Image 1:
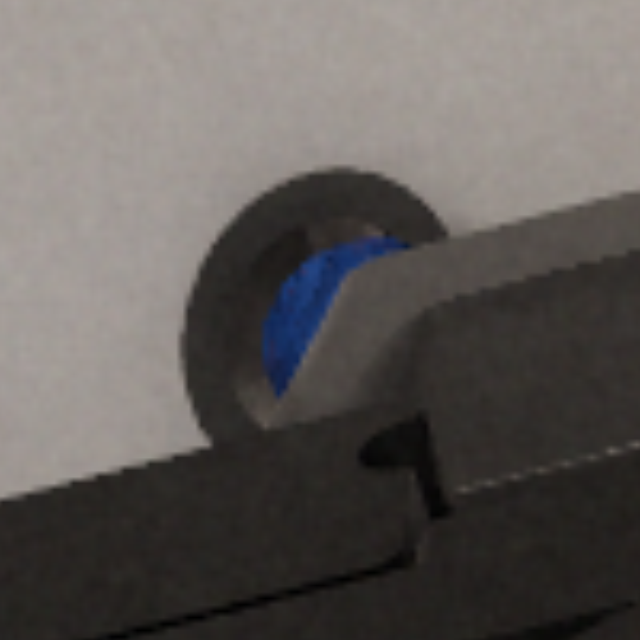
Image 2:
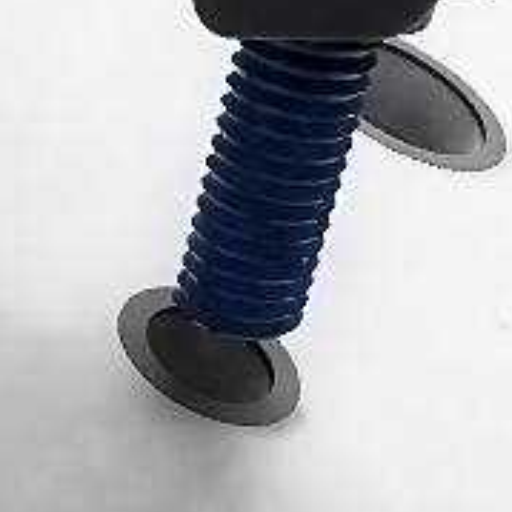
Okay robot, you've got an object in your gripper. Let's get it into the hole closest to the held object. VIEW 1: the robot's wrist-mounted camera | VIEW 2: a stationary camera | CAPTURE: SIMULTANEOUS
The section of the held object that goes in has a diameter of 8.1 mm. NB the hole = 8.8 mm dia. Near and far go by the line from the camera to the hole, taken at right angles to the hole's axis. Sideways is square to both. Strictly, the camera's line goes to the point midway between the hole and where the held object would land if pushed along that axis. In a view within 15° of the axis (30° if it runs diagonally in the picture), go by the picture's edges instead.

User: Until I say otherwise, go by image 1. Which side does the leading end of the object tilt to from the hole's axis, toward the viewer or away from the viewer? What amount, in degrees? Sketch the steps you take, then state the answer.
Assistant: If it were straight, the object would be seen about 32° from end-on
It's seen about 20° from end-on
Its rear end leans 32 - 20 = 12° toward the viewer, so its leading end points away from the viewer
=> 12° away
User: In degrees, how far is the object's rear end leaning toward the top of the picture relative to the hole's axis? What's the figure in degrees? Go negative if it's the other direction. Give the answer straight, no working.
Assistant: -7
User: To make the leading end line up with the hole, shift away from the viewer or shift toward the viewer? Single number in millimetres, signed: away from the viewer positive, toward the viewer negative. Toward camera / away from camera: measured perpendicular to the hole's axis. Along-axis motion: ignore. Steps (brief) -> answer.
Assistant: Image 1: leading end at (367, 338), hole at (327, 330)
Image 2: leading end at (236, 312), hole at (211, 353)
Let g be the gap along the axis, d the offset away from image 1's camera, and s the offset downward in image 1
s ≈ -0.3 mm
In image 1 it looks 1.5 mm out along the axis: 0.52 g + 0.86 d = 1.5
In image 2 it looks 3.0 mm out along the axis: 0.82 g - 0.47 d - 0.31 s = 3.0
Solving: g = 3.4 mm, d = -0.3 mm
=> +0.3
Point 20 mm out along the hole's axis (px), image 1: (600, 438)
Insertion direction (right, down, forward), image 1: [-0.53, -0.05, 0.85]
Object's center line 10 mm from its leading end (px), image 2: (276, 163)
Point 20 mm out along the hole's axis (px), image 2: (355, 97)
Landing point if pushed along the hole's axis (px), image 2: (214, 351)
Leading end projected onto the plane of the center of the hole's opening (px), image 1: (324, 321)
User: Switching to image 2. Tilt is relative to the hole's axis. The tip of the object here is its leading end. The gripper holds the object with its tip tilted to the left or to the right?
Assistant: The tip is tilted to the right.
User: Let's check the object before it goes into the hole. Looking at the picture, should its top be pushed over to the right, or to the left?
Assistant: Right
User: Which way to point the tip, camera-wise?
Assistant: Away from the camera.
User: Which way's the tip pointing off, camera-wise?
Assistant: Toward the camera.
